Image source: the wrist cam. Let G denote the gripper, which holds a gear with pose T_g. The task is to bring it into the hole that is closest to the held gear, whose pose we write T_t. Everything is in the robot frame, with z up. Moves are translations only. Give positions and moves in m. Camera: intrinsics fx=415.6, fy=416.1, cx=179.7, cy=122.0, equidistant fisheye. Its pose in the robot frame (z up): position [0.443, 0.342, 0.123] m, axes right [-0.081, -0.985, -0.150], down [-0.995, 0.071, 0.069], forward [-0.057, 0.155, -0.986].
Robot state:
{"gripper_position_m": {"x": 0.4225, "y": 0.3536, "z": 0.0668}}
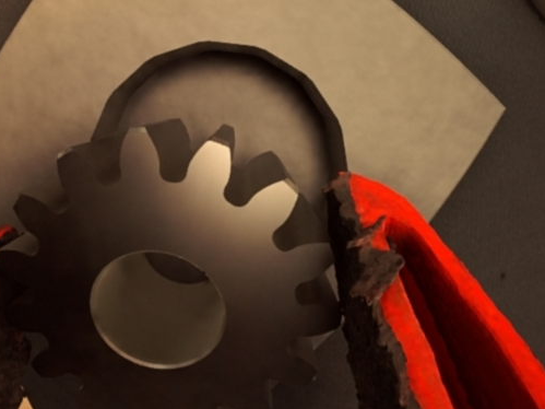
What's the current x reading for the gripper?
0.4225 m

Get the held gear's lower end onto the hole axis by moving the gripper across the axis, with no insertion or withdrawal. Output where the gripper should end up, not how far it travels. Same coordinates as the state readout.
{"x": 0.4329, "y": 0.3483, "z": 0.0668}

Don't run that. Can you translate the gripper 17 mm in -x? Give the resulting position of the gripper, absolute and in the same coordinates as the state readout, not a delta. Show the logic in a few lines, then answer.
Now at {"x": 0.4225, "y": 0.3536, "z": 0.0668}
Move by {"x": -0.0170, "y": 0.0000, "z": 0.0000}
x: 0.4225 - 0.0170 = 0.4055
y: 0.3536 + 0.0000 = 0.3536
z: 0.0668 + 0.0000 = 0.0668
Final answer: {"x": 0.4055, "y": 0.3536, "z": 0.0668}
